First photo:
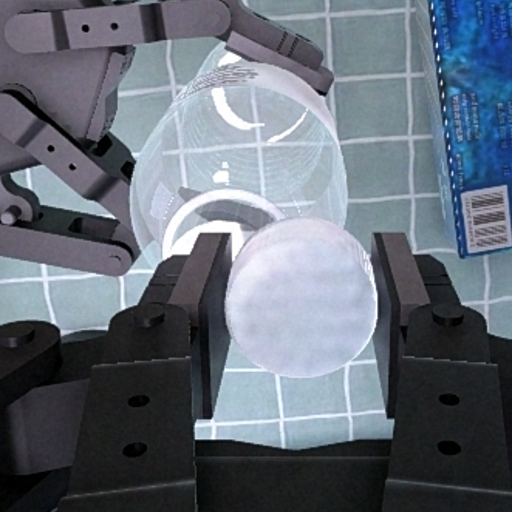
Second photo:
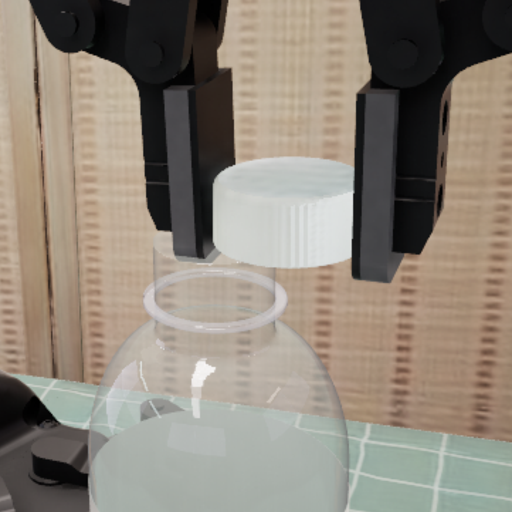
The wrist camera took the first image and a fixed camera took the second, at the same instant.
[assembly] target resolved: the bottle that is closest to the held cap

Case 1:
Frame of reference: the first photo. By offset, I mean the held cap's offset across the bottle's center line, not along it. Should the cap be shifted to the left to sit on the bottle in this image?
Yes

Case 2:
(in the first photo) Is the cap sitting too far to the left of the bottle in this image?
No

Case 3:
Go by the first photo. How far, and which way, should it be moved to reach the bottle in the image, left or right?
16.2 mm left
